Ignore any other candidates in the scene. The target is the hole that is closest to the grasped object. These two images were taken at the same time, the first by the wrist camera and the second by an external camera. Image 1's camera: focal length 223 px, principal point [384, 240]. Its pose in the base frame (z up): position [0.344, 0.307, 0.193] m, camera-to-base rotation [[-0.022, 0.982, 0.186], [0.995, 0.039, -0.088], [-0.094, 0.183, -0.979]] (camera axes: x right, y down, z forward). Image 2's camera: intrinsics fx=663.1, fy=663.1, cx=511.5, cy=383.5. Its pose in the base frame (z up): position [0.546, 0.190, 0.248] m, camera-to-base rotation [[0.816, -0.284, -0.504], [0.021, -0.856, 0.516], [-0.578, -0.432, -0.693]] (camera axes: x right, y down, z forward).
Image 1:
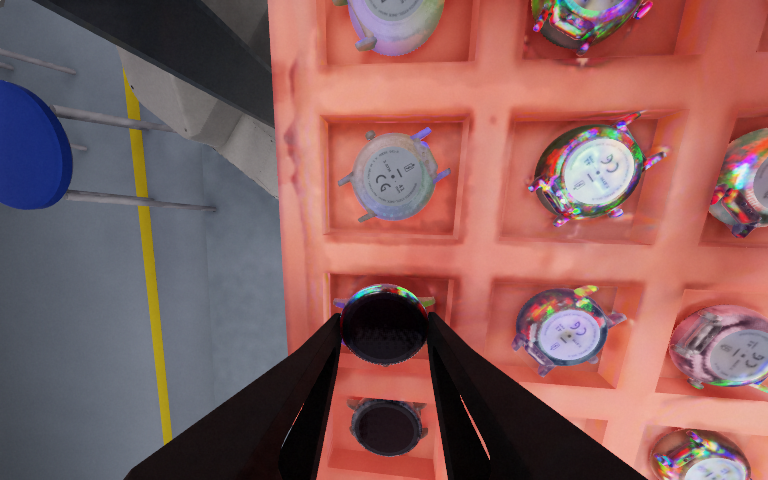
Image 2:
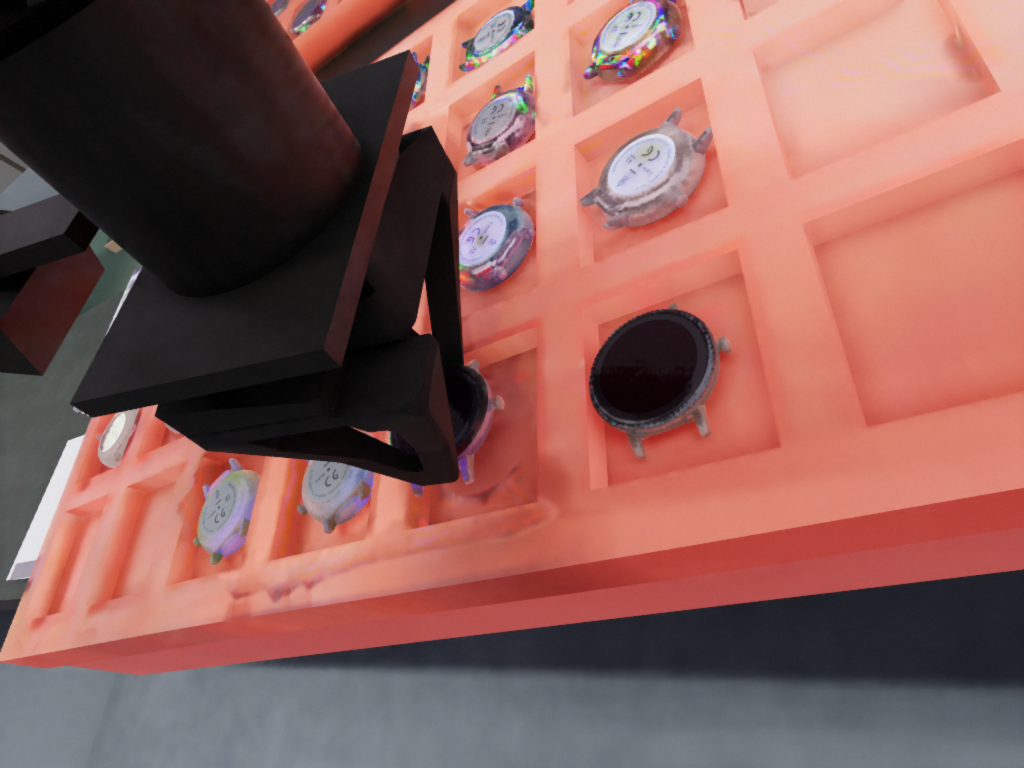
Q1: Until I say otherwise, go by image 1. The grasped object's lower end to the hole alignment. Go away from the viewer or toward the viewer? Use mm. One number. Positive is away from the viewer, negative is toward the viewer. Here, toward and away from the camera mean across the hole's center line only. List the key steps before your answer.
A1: Image 1: leading end at [384, 316], hole at [384, 325]
Image 2: leading end at [452, 428], hole at [472, 427]
Let g be the gap along the axis, d the offset away from image 1's camera, and s the offset to the right in image 1
s ≈ -1.0 mm
In image 1 it looks -4.2 mm out along the axis: 0.53 g + 0.85 d + 0.01 s = -4.2
In image 2 it looks 6.0 mm out along the axis: 0.73 g - 0.58 d + 0.36 s = 6.0
Solving: g = 3.2 mm, d = -6.9 mm
=> 6.9

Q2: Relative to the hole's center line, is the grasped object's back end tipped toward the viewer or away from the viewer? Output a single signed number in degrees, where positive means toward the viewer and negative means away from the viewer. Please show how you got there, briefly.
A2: Leading end at [384, 316]
10 mm back along its center line: [383, 328]
If it were straight, that would be at [382, 327]
The difference has a component of 1.1 px away from the viewer
At about 1.91 px/mm, that's 1.1 / 1.91 = 0.6 mm
Its back end leans asin(0.6 / 10) = 3° that way, so its leading end points toward the viewer
=> -3

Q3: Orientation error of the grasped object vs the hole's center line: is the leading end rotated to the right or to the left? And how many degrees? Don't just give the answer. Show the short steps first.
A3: Leading end at [384, 316]
10 mm back along its center line: [383, 328]
If it were straight, that would be at [382, 327]
The difference has a component of 1.5 px to the right
At about 2.12 px/mm, that's 1.5 / 2.12 = 0.7 mm
Its back end leans asin(0.7 / 10) = 4° that way, so its leading end points to the left
=> 4° left
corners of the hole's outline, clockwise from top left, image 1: [321, 272], [454, 279], [446, 376], [324, 365]
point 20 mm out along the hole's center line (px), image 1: [380, 350]
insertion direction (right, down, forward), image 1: [0.09, -0.18, 0.98]
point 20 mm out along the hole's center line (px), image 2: [436, 404]
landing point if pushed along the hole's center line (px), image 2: [457, 432]
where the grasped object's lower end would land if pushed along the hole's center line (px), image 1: [385, 313]
